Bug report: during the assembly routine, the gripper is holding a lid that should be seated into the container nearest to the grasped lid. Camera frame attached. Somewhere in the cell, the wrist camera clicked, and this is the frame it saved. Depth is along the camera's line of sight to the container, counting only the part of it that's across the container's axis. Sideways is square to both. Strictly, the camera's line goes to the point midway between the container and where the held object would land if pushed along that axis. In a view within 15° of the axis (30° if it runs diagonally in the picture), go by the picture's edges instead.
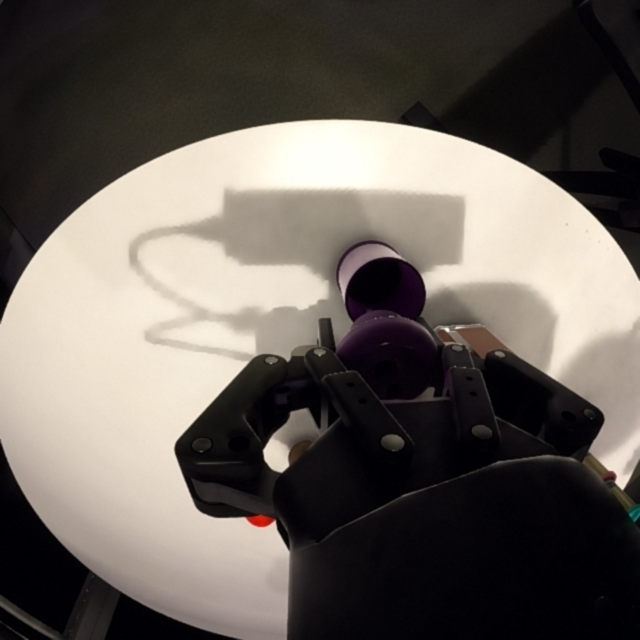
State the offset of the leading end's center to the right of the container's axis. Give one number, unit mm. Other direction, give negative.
-12
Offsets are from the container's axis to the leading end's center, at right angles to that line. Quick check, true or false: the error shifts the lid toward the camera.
False
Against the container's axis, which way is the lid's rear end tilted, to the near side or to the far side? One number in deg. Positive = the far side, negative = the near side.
+11
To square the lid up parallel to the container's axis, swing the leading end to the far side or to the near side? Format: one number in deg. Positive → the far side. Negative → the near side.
+11
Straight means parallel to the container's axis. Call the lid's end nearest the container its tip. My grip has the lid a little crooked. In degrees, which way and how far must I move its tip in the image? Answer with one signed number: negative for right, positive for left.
6°
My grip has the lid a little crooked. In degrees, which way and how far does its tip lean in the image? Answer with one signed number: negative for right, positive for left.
-6°
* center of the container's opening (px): [386, 298]
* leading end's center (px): [378, 335]
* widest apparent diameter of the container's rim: 77 px
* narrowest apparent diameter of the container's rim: 71 px
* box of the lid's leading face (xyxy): [348, 310, 407, 358]
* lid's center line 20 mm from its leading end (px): [385, 363]
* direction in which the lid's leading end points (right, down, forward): [-0.02, -0.55, 0.83]
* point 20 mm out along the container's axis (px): [395, 311]
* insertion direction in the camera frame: [-0.01, -0.36, 0.93]
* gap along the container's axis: 16 mm
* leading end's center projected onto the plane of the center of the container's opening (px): [373, 323]
